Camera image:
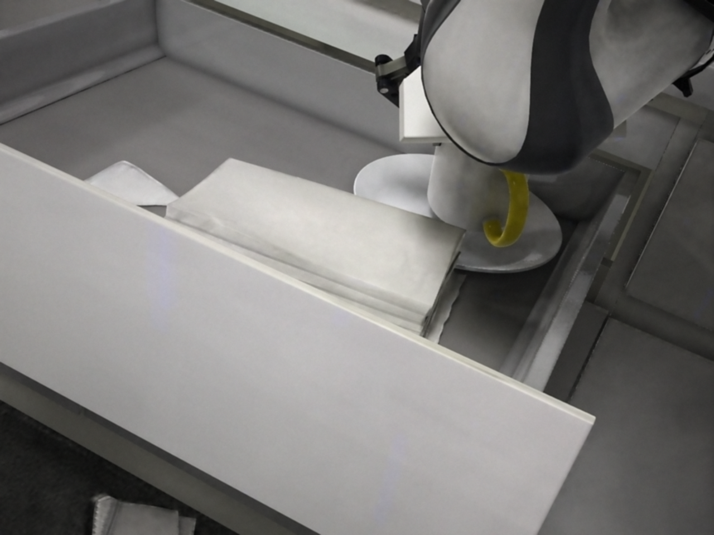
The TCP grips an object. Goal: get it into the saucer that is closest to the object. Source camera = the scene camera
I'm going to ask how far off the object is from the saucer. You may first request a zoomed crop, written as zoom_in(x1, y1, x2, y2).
zoom_in(170, 0, 600, 430)
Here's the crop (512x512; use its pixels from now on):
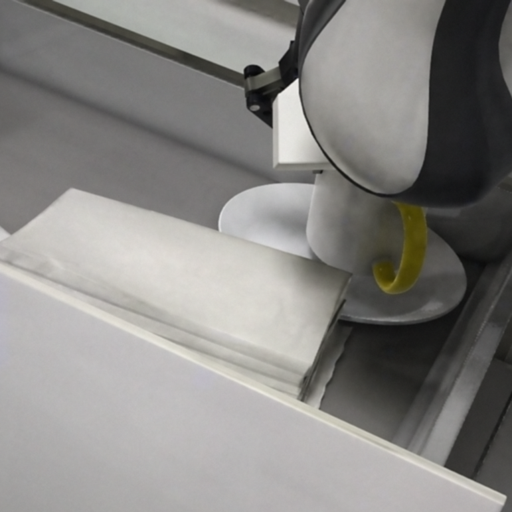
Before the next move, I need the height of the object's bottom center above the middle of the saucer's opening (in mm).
12.0
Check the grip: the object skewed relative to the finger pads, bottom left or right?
left
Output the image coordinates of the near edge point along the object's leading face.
x=348, y=275
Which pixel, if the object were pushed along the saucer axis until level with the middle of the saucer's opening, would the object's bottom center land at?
x=355, y=251
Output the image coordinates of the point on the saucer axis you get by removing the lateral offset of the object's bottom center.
x=348, y=232
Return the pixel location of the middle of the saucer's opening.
x=343, y=246
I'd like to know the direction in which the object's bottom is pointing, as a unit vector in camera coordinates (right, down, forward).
[-0.08, 0.63, 0.77]
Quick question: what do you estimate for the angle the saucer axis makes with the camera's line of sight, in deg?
62
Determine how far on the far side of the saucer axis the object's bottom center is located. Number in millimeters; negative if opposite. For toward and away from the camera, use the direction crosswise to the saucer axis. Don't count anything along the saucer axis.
-2.1
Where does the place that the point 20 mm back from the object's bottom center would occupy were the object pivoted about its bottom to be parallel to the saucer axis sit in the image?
x=367, y=214
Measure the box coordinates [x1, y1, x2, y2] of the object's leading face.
[306, 200, 413, 278]
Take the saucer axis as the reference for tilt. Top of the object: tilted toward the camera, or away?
Toward
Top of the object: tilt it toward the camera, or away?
Away
